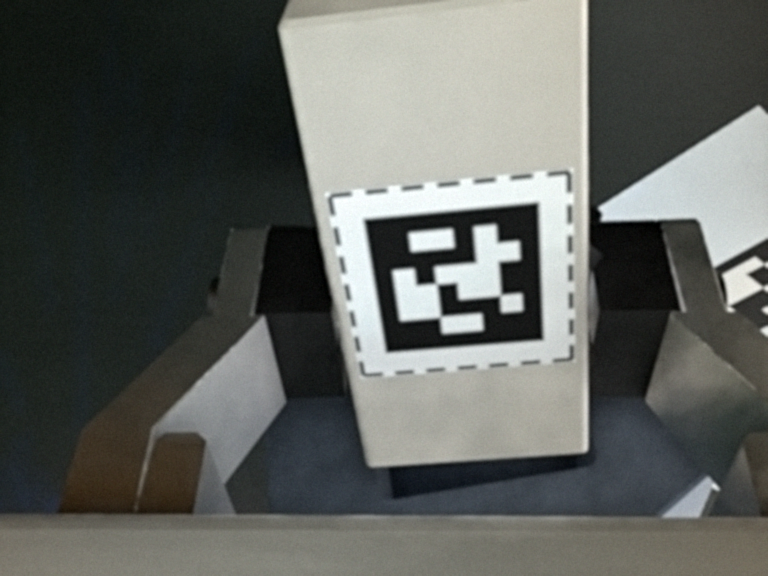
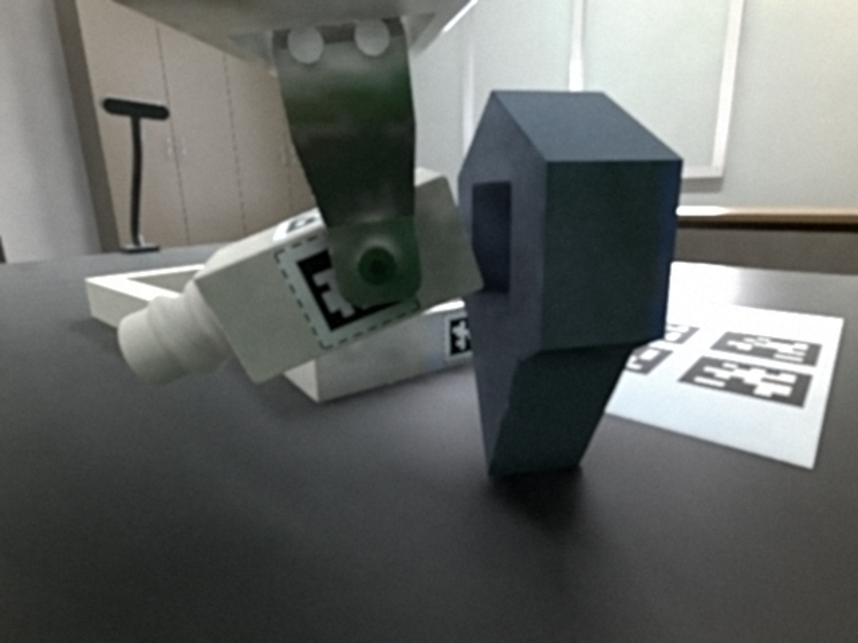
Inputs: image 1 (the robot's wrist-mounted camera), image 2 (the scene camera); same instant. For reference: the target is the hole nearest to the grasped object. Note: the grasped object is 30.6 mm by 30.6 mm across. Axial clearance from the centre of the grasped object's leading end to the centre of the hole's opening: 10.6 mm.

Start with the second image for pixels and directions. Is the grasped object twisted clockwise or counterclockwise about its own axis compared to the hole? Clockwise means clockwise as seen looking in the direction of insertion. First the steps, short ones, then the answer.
Across its leading end, its midline runs from x=432, y=169 to x=468, y=273
Matched to the hole, that would run from x=431, y=169 to x=470, y=274
So it's rolled about 6° clockwise
Answer: clockwise

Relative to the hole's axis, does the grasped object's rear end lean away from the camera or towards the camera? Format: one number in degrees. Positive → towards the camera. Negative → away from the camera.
-4

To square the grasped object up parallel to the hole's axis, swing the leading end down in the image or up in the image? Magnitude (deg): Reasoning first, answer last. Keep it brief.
Leading end at x=451, y=223
50 mm back along its center line: x=278, y=295
If it were straight, that would be at x=258, y=230
The difference has a component of 66.8 px down in the image
At about 3.91 px/mm, that's 66.8 / 3.91 = 17.1 mm
Its rear end leans asin(17.1 / 50) = 20° that way, so its leading end points up in the image
Answer: down, 20°

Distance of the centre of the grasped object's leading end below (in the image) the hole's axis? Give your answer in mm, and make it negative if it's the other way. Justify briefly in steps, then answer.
Leading end at x=451, y=223, hole at x=488, y=245
Gap along the axis ≈ 10.6 mm
Pushed straight in, it lands at x=489, y=222
Its miss has a component of 22.8 px up in the image
Scale that way ≈ 3.68 px/mm
Offset = 22.8 / 3.68 = 6.2 mm
Answer: -6.2

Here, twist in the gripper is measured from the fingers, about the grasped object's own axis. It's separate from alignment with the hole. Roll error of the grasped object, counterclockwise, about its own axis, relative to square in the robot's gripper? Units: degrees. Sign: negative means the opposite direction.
+1

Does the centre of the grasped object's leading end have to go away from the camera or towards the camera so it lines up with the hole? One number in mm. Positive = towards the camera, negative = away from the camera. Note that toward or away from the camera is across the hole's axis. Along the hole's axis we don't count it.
-0.8

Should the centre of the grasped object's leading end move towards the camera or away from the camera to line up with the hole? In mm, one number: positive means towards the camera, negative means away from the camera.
-0.8

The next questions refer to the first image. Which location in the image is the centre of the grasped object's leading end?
x=471, y=389

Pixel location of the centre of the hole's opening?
x=470, y=386

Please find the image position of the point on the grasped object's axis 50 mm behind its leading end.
x=439, y=70

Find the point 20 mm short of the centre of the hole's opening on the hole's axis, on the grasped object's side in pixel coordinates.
x=462, y=320

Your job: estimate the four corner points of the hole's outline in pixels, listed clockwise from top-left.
x=357, y=318, x=549, y=284, x=600, y=464, x=380, y=501

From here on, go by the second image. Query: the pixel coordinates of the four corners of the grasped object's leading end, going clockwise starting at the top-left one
x=421, y=166, x=446, y=173, x=485, y=288, x=455, y=260

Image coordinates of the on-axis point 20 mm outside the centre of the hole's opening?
x=418, y=248

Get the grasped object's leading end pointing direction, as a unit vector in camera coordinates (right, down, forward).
[0.92, -0.39, 0.05]

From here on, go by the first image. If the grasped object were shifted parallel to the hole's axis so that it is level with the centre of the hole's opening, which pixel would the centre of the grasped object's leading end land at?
x=474, y=420

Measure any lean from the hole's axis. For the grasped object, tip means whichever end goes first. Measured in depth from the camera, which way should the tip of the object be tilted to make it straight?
Away from the camera

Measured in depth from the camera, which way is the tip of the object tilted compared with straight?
Toward the camera
